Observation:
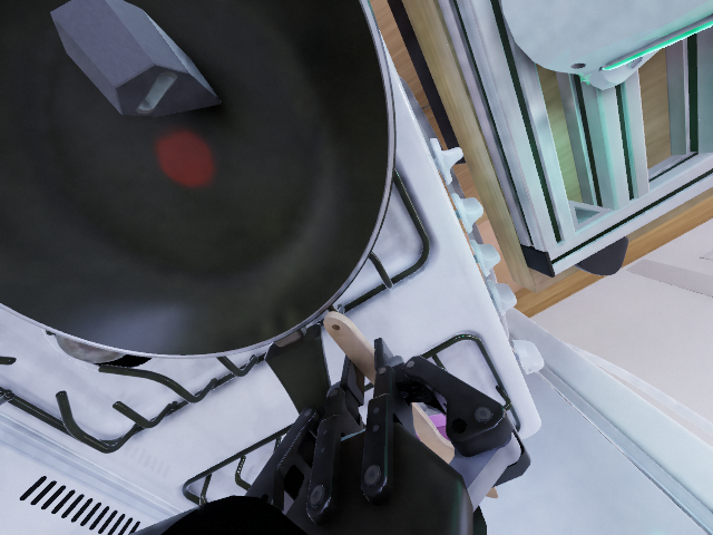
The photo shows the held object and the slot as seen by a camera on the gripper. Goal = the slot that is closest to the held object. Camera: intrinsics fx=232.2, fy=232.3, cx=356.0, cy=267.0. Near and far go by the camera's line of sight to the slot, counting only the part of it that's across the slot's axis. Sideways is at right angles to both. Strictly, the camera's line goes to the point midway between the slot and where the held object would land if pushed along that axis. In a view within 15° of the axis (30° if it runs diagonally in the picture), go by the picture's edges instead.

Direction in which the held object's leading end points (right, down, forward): [-0.52, -0.75, -0.40]
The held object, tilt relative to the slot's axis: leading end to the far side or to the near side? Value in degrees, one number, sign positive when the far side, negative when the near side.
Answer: -3
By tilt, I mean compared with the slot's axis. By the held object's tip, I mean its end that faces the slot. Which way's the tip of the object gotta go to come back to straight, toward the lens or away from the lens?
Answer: Away
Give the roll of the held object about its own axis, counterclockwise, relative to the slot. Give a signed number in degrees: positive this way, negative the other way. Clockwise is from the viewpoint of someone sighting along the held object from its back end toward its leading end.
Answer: 6
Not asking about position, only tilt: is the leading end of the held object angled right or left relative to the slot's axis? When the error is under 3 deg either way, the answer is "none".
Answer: none
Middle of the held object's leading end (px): [329, 314]
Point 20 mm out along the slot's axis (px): [190, 135]
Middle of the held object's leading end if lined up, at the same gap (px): [332, 311]
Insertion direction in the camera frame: [-0.53, -0.77, -0.35]
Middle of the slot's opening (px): [156, 94]
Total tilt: 3 deg
